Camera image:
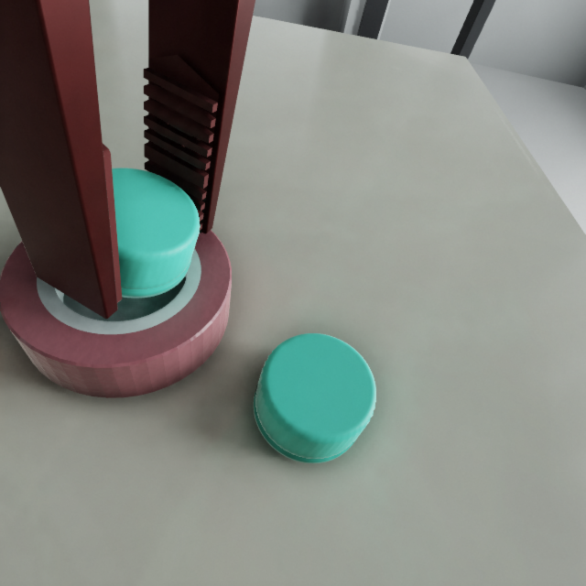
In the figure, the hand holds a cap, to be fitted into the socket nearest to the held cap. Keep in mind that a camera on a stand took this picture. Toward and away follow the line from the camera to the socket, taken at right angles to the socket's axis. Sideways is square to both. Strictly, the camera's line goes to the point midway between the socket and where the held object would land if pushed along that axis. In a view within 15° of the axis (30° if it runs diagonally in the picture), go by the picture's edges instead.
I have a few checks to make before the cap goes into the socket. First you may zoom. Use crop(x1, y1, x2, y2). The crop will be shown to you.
crop(0, 180, 300, 480)
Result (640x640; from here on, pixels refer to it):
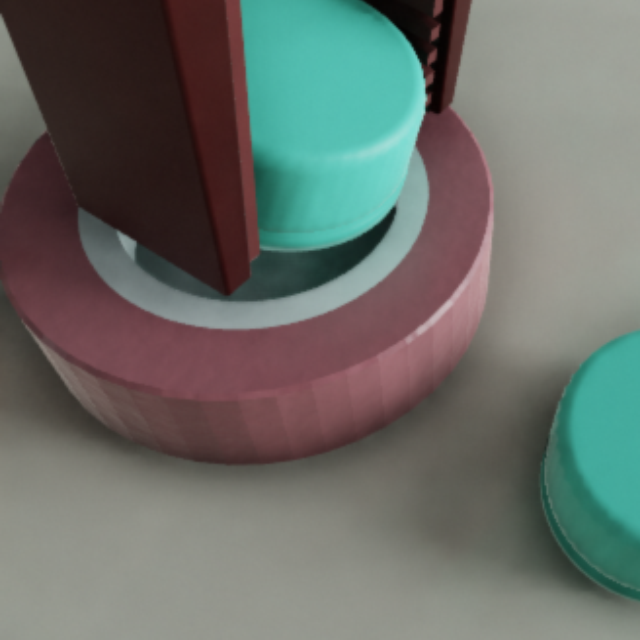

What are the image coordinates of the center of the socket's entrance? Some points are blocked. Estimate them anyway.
[262, 191]

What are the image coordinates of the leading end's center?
[281, 148]

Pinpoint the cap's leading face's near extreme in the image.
[301, 251]

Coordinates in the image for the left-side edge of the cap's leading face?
[142, 152]

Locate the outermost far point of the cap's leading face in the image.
[264, 58]

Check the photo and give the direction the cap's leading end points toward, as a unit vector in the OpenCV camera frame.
[-0.40, 0.55, 0.73]

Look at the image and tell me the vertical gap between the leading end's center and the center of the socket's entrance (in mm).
4.5

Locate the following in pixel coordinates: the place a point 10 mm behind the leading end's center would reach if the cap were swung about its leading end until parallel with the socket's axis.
[271, 93]

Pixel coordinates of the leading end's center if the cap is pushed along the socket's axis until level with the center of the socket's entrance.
[286, 171]

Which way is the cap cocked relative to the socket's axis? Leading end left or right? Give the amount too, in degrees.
12° left

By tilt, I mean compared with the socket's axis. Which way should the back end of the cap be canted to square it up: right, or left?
It should be canted left.

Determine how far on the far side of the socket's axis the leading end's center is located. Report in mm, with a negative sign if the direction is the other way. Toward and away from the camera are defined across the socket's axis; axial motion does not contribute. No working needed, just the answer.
3.0

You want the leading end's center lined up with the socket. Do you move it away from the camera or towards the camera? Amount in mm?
3.0 mm towards

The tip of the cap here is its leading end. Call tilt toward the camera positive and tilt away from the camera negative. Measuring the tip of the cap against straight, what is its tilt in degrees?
-7°

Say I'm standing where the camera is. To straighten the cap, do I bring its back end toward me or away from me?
Away
